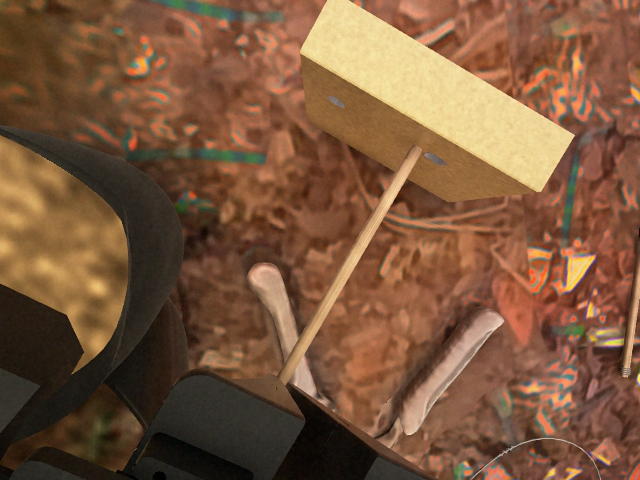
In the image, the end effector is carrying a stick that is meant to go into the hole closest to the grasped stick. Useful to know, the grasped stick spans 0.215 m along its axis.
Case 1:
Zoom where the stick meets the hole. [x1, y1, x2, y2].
[380, 110, 480, 210]
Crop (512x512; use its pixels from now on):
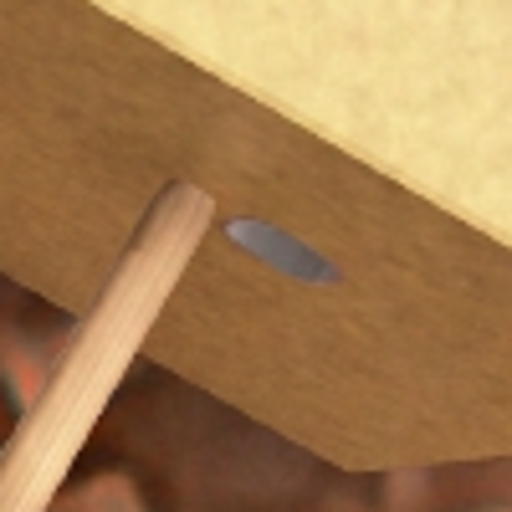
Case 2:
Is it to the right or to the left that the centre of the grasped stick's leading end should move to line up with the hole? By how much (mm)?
9 mm right
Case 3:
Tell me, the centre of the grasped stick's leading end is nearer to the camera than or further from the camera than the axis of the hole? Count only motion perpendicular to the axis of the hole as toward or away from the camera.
nearer
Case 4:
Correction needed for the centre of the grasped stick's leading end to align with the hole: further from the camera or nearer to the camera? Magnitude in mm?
6 mm further
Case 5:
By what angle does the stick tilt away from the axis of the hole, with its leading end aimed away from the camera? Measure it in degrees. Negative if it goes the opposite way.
4
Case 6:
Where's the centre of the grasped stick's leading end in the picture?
(190, 193)
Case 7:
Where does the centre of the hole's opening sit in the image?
(281, 251)
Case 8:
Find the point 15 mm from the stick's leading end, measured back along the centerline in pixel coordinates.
(99, 349)
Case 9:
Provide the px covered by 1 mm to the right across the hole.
11.9
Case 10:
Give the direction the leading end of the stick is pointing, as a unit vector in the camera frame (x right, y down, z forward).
[0.50, -0.86, 0.01]
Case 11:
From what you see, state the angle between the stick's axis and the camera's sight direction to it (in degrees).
69
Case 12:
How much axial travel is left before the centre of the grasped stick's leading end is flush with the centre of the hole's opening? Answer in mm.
1 mm
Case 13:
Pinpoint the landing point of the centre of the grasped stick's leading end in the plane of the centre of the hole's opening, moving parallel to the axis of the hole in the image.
(195, 183)
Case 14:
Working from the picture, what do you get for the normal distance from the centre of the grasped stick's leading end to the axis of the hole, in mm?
11
